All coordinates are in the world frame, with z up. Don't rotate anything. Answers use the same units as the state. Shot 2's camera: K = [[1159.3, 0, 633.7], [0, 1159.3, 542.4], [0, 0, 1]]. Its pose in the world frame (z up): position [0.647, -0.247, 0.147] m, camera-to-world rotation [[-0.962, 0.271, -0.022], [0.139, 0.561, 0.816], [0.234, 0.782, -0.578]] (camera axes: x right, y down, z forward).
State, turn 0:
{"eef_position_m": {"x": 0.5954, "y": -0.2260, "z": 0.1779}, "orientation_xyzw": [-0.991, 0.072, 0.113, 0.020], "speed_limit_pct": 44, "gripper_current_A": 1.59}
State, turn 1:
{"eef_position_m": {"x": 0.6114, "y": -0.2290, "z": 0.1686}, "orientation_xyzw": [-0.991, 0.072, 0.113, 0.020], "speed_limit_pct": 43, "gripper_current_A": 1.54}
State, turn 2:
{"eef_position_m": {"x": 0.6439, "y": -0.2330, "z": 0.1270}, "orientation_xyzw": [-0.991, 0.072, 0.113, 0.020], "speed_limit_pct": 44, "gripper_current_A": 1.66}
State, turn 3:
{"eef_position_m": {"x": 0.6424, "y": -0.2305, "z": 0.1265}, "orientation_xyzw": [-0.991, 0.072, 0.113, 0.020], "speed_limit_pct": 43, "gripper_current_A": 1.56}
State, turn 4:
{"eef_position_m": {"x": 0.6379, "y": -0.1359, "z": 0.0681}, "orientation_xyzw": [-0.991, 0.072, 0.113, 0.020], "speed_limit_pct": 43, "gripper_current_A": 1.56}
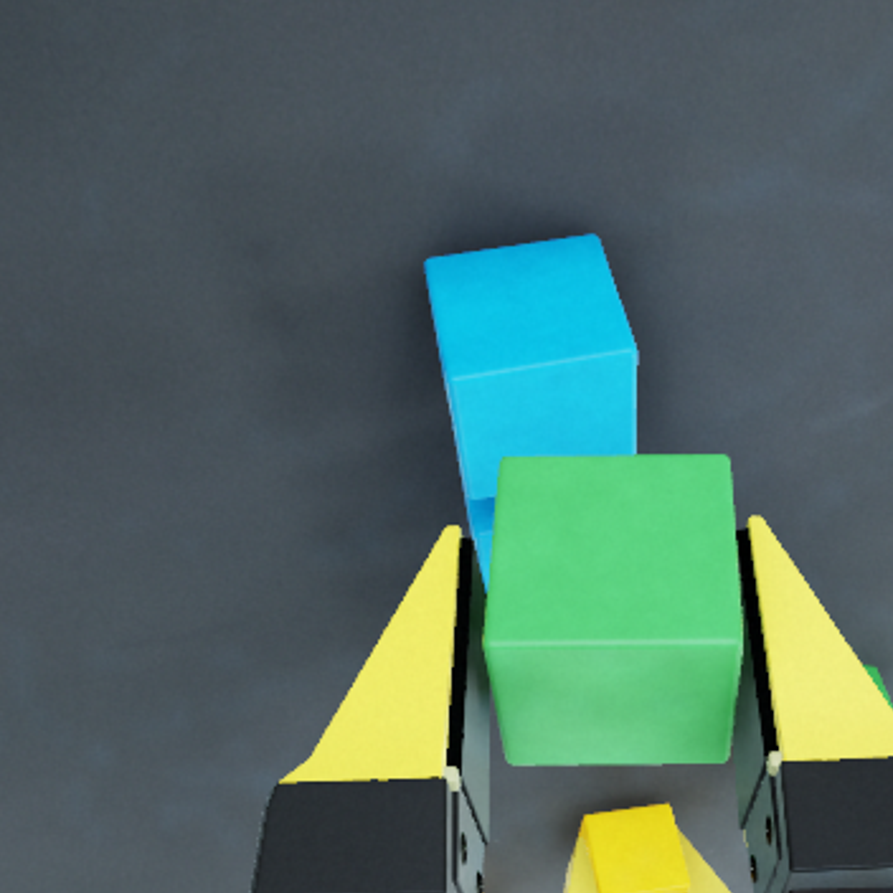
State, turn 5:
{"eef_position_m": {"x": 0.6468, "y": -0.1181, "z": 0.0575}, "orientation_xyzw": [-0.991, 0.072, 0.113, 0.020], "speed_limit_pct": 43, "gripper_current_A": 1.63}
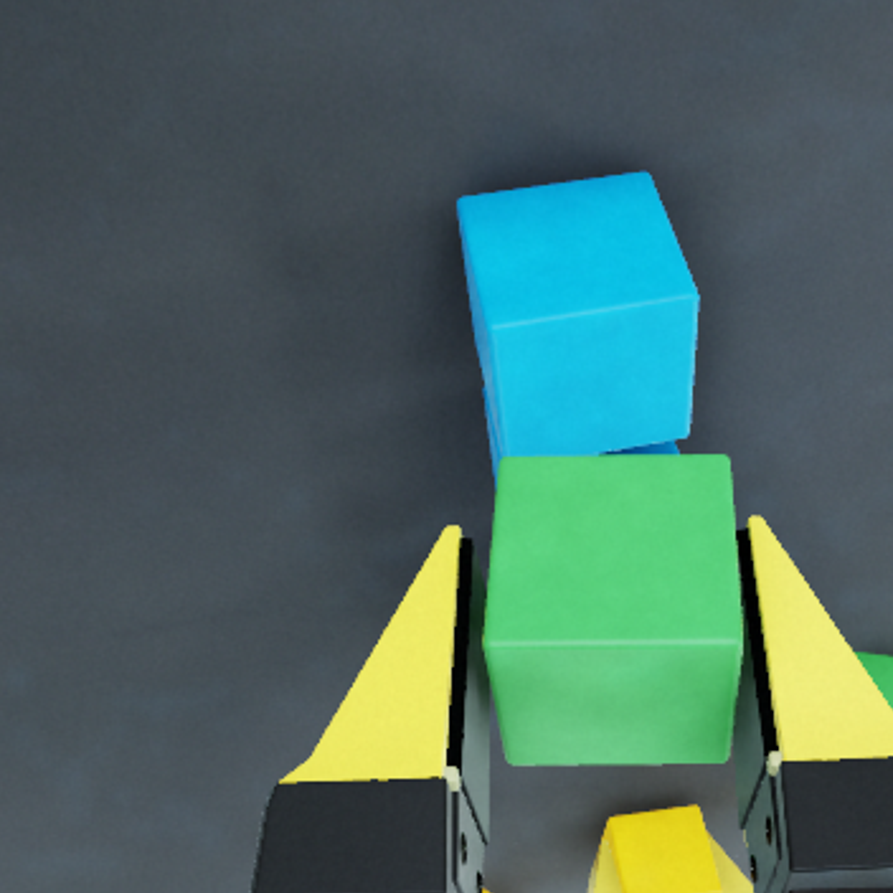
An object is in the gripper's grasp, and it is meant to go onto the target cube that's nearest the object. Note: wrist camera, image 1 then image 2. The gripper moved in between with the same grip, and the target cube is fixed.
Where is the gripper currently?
{"x": 0.6468, "y": -0.1181, "z": 0.0575}

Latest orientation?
[-0.991, 0.072, 0.113, 0.020]

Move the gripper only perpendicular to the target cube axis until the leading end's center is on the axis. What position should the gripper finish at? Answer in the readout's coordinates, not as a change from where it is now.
{"x": 0.6440, "y": -0.1228, "z": 0.0575}

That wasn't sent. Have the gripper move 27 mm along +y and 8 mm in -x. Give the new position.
{"x": 0.6388, "y": -0.0911, "z": 0.0575}

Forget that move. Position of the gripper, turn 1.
{"x": 0.6114, "y": -0.2290, "z": 0.1686}
